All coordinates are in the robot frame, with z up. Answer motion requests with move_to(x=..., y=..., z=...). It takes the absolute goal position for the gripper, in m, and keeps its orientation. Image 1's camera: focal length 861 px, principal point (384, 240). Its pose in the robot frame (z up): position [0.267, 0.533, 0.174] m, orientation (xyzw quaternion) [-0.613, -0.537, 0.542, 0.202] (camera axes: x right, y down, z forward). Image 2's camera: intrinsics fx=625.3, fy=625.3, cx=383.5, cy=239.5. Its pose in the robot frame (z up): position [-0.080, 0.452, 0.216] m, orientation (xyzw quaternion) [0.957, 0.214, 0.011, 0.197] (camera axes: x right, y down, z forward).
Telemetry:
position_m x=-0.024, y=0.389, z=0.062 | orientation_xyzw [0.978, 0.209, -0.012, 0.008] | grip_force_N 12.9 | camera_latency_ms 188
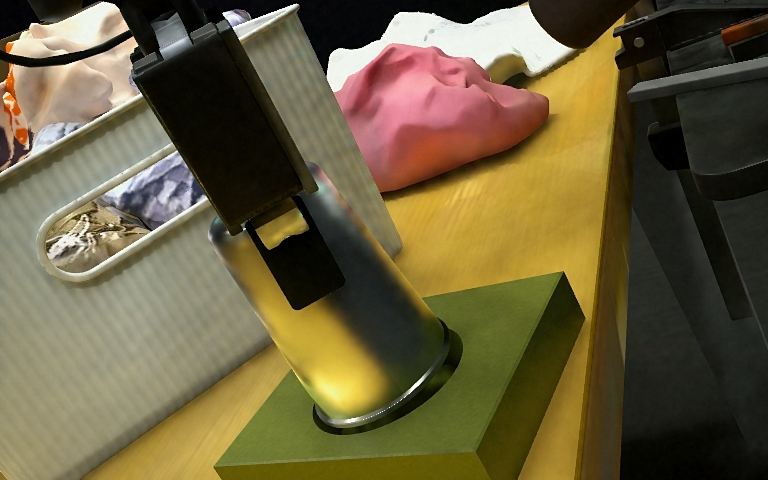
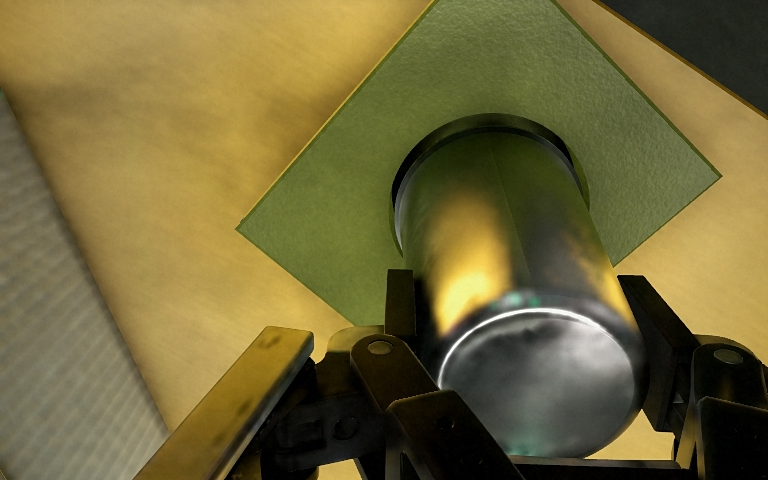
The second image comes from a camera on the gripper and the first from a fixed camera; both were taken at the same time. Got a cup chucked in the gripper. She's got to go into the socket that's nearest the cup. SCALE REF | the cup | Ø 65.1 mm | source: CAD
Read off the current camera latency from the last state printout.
188 ms
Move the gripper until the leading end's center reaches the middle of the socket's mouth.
move_to(x=-0.024, y=0.389, z=0.058)
